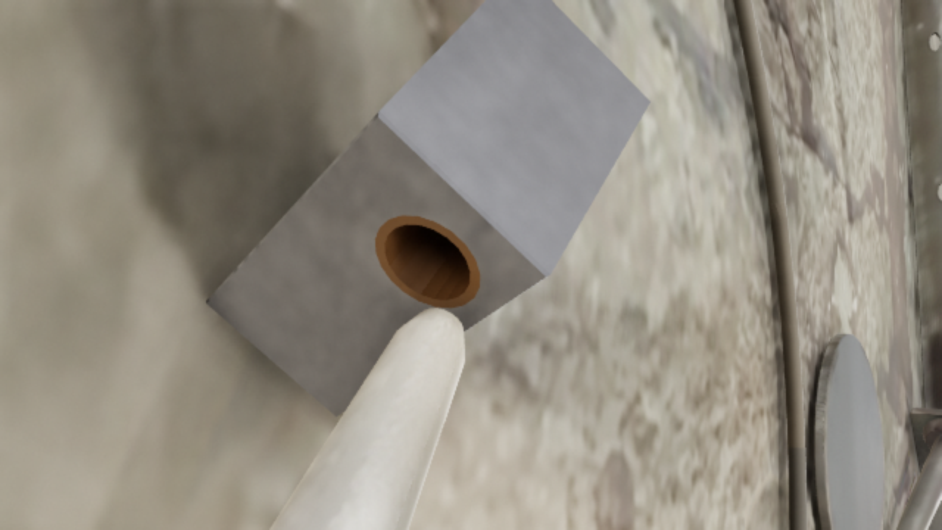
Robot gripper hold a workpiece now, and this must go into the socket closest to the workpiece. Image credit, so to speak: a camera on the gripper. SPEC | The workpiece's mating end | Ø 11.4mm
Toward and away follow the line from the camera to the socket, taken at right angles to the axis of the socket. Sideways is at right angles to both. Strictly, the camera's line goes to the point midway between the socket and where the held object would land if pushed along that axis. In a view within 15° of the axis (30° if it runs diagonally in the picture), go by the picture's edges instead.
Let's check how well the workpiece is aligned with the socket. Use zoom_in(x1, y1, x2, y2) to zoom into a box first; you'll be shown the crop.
zoom_in(220, 110, 640, 530)
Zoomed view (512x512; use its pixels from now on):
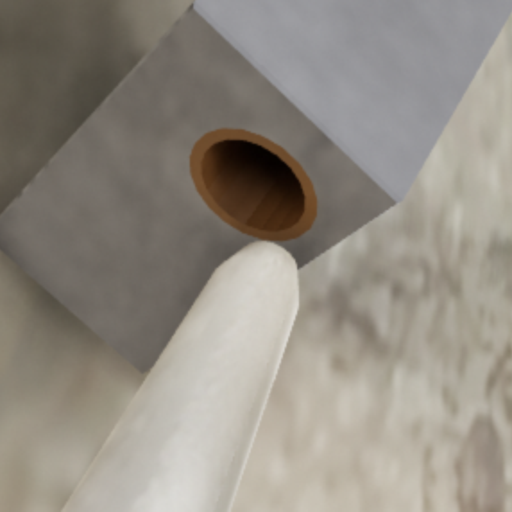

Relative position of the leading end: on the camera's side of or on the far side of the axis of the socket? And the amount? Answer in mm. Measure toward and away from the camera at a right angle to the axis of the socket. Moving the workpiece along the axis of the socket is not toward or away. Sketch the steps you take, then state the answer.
Leading end at (270, 261), socket at (252, 186)
Gap along the axis ≈ 4.8 mm
Pushed straight in, it lands at (290, 232)
Its miss has a component of 15.7 px away from the camera
Scale that way ≈ 6.14 px/mm
Offset = 15.7 / 6.14 = 2.6 mm
So: far side, 2.6 mm

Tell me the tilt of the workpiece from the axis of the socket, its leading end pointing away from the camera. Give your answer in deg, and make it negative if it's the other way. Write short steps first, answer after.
If it were straight, the workpiece would be seen about 51° from end-on
It's seen about 43° from end-on
Its tail end leans 51 - 43 = 8° towards the camera, so its leading end points away from the camera
So: 8

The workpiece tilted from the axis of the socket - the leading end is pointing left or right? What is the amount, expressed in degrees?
left, 5 degrees

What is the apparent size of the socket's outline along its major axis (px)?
117 px

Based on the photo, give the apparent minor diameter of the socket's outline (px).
76 px

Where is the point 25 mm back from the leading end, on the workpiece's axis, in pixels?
(185, 437)

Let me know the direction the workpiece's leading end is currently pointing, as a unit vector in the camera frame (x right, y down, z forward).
[0.27, -0.56, 0.78]
